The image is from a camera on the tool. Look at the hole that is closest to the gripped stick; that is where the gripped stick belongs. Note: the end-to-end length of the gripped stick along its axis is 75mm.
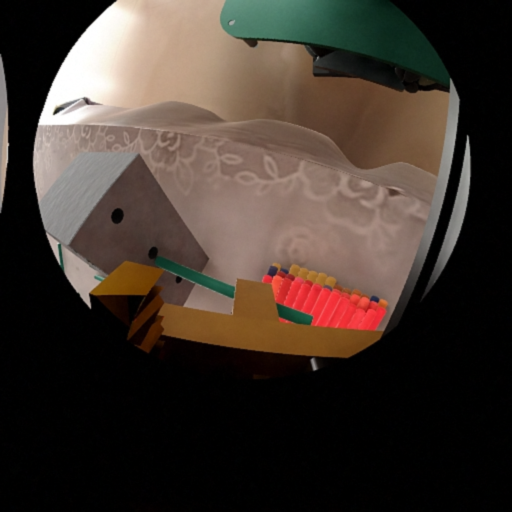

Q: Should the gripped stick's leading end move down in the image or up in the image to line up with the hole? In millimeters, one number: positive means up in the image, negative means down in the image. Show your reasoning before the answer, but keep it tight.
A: Leading end at (158, 260), hole at (153, 252)
Gap along the axis ≈ 2.4 mm
Pushed straight in, it lands at (154, 259)
Its miss has a component of 5.3 px down in the image
Scale that way ≈ 2.08 px/mm
Offset = 5.3 / 2.08 = 2.5 mm
Answer: 2.5

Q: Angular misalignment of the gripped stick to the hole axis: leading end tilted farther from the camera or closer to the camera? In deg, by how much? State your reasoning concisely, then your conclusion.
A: If it were straight, the gripped stick would be seen about 49° from end-on
It's seen about 51° from end-on
Its rear end leans 51 - 49 = 2° farther from the camera, so its leading end points closer to the camera
Answer: closer, 2°

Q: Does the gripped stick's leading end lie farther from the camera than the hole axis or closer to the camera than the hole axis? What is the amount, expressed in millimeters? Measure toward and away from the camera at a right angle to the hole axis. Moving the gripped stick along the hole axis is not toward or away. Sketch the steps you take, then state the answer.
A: Leading end at (158, 260), hole at (153, 252)
Gap along the axis ≈ 2.4 mm
Pushed straight in, it lands at (154, 259)
Its miss has a component of 3.8 px farther from the camera
Scale that way ≈ 1.37 px/mm
Offset = 3.8 / 1.37 = 2.8 mm
Answer: farther, 2.8 mm
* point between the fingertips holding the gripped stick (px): (250, 301)
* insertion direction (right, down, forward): [-0.89, -0.29, 0.34]
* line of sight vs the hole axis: 48°
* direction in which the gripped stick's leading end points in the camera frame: [-0.90, -0.30, 0.32]
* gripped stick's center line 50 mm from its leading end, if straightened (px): (250, 298)
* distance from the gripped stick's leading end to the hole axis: 3.8 mm
